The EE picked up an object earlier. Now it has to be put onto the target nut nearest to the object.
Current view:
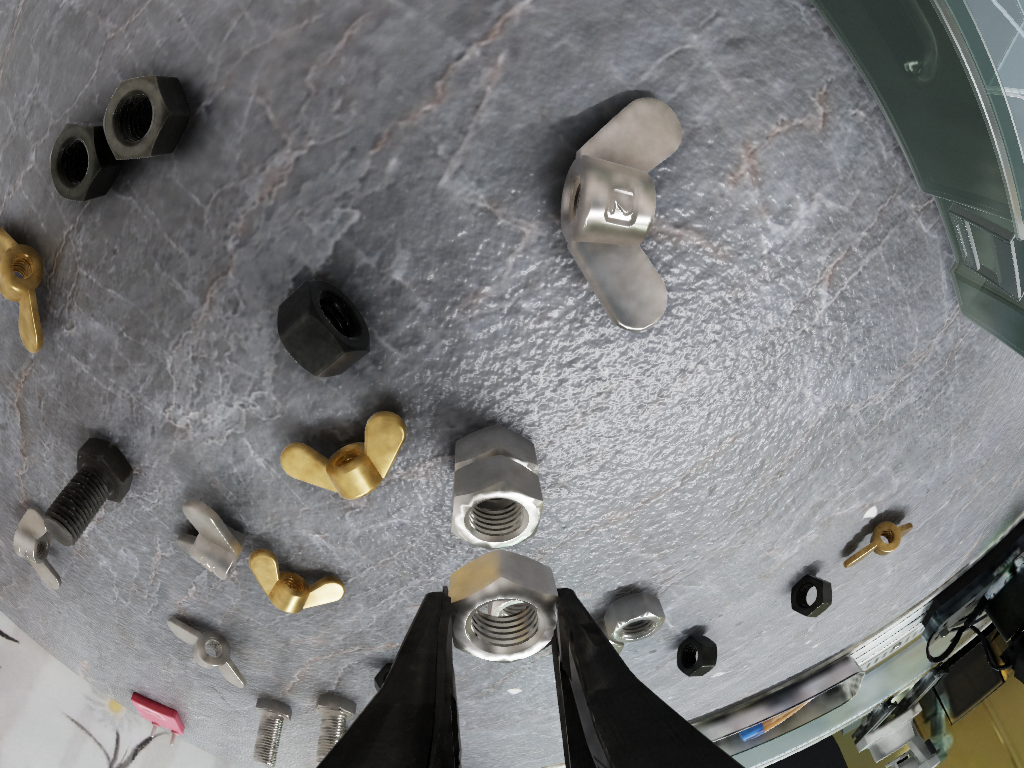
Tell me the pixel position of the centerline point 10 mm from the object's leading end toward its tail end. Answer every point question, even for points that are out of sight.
[504, 619]

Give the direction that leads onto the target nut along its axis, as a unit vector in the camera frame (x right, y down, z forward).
[-0.08, -0.49, 0.87]

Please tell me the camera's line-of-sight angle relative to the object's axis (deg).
40°

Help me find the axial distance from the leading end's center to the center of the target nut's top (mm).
20.7 mm

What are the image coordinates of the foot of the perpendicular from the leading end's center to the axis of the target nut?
[500, 583]

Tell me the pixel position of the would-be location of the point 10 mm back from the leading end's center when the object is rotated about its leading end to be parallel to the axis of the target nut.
[504, 626]

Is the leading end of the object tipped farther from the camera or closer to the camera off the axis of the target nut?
farther

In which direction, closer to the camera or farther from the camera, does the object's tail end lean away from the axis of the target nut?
closer

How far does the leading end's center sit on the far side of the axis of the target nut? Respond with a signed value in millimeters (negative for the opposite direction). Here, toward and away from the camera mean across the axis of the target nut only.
3.1

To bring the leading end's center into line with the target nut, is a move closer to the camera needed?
yes

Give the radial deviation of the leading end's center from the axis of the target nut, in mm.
3.1 mm
